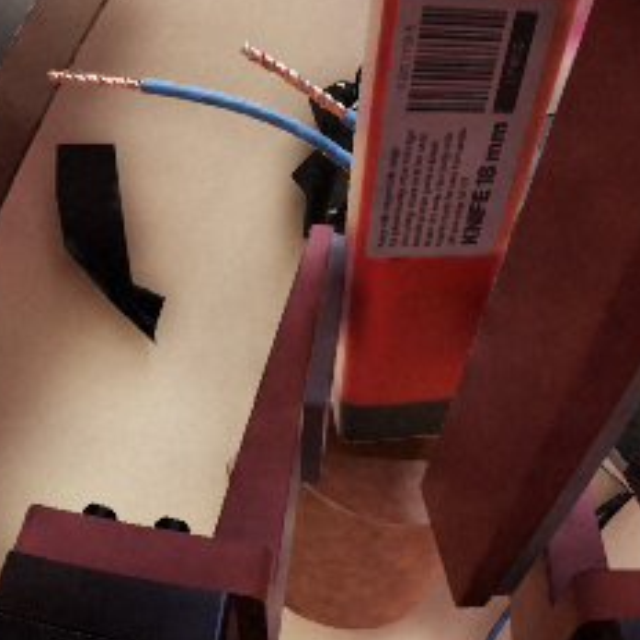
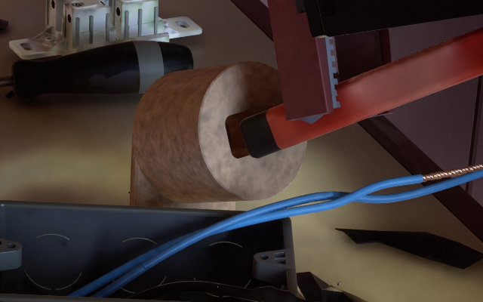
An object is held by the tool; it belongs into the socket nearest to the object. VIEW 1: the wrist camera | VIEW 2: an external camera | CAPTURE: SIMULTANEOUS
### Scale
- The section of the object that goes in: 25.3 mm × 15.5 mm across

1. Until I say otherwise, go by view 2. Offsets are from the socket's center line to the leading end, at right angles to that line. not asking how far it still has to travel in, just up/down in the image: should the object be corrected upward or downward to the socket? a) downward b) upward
b
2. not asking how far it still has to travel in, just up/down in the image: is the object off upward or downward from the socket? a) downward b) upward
a
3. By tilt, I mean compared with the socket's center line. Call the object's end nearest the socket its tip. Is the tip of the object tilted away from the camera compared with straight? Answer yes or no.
no
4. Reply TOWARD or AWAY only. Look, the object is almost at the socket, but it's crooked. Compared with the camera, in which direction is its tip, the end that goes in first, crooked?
TOWARD
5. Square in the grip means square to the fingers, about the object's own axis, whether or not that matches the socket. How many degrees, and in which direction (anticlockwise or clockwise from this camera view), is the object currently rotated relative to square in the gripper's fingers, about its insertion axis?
13°, anticlockwise
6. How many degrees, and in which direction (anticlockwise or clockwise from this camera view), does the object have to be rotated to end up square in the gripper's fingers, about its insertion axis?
13°, clockwise
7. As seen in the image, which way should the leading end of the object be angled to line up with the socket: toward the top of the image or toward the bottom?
top
